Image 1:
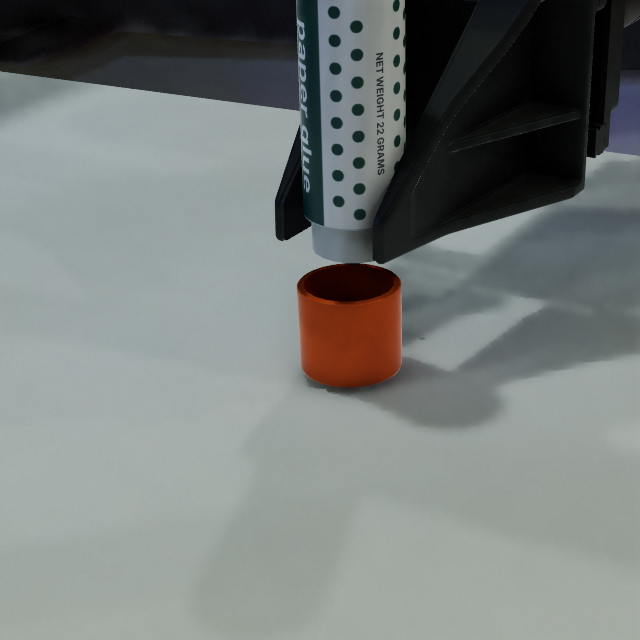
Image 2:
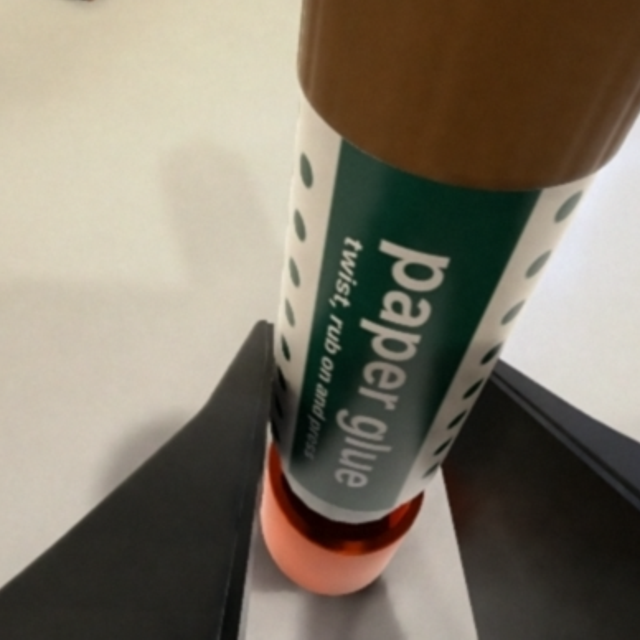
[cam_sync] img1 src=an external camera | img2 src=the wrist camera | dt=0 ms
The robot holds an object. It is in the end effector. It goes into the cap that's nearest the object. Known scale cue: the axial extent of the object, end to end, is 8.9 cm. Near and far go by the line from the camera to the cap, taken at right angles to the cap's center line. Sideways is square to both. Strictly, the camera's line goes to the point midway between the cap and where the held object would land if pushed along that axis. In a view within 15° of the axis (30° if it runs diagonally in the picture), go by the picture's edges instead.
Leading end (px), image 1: x=355, y=245
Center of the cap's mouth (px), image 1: x=348, y=283
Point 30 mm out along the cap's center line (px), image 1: x=345, y=179
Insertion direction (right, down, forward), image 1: [0.04, 0.91, 0.42]
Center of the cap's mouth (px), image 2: x=347, y=463
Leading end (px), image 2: x=348, y=445
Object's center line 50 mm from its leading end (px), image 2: x=408, y=244
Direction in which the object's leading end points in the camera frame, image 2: [-0.10, 0.75, 0.65]
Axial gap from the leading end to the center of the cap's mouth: 11 mm
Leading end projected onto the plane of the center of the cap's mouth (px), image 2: x=339, y=472
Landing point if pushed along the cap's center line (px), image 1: x=356, y=282

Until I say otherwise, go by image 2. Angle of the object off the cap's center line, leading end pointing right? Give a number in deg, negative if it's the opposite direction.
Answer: +1

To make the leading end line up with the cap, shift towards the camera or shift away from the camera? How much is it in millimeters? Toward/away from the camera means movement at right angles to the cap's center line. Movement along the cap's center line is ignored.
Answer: Away, 2 mm

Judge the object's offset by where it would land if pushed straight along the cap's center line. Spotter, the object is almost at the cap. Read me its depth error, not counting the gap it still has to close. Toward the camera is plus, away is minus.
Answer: +2 mm

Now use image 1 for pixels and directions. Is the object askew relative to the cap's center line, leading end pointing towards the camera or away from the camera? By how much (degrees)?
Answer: Away, 1°

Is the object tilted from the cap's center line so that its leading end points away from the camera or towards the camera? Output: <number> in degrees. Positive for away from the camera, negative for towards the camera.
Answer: +1
